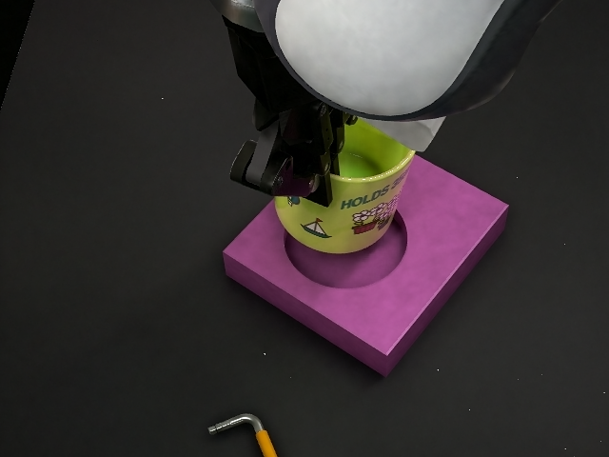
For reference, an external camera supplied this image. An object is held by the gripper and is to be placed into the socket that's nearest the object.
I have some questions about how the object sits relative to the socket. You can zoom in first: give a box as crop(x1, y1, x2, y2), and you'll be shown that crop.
crop(140, 60, 480, 400)
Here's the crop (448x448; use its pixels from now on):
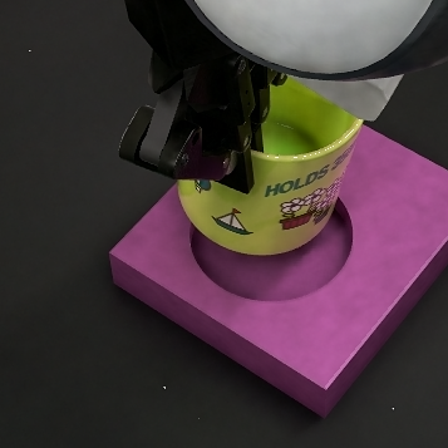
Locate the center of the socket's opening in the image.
(271, 232)
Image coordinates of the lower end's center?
(256, 186)
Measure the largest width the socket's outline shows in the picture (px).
163
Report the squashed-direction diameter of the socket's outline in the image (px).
132
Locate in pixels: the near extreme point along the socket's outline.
(272, 301)
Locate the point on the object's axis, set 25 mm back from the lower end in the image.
(262, 161)
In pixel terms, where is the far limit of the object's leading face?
(257, 119)
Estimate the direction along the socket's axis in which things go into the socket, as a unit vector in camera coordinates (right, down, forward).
[0.03, 0.59, 0.81]
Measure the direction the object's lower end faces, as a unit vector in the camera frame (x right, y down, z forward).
[-0.09, 0.49, 0.87]
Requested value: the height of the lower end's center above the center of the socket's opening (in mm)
10
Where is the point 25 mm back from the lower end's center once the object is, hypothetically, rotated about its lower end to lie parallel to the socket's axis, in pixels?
(256, 156)
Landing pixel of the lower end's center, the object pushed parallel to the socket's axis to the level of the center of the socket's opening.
(256, 198)
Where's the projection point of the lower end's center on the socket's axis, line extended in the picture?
(271, 221)
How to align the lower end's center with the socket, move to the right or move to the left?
right
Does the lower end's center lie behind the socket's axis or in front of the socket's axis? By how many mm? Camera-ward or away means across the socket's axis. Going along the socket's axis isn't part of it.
23 mm behind
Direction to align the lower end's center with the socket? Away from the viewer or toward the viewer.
toward
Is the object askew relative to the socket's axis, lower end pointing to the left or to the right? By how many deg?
7.1 degrees left
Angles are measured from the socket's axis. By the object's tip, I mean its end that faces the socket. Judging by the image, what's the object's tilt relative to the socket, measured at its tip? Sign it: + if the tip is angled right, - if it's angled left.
-7.1°
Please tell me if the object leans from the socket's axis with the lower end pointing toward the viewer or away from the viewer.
away
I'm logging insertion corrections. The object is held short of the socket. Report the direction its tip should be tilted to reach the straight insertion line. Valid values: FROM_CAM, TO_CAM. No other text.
TO_CAM
